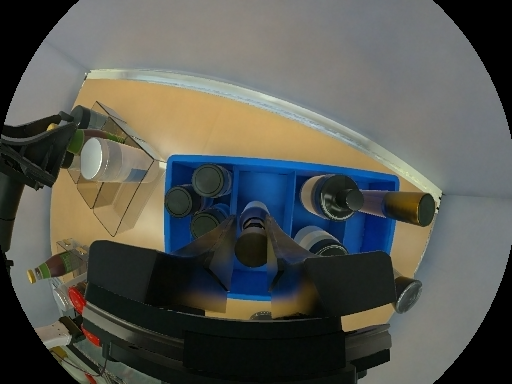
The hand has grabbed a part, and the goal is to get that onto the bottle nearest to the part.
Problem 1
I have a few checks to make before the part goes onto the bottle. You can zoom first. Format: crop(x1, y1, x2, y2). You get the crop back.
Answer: crop(190, 180, 290, 280)
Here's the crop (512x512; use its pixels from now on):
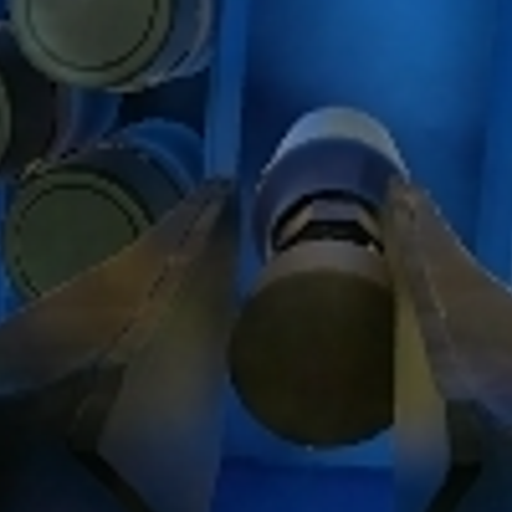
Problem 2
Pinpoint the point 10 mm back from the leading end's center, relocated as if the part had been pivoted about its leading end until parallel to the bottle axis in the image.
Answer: [327, 343]
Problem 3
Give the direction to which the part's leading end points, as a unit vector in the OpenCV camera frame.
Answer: [0.02, -0.03, 1.00]
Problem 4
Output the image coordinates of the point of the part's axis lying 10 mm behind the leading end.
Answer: [326, 343]
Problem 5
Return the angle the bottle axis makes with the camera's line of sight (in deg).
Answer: 15
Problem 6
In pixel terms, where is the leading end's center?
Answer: [329, 322]
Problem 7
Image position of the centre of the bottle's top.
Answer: [332, 274]
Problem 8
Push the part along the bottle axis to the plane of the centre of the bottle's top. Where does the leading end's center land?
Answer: [330, 293]
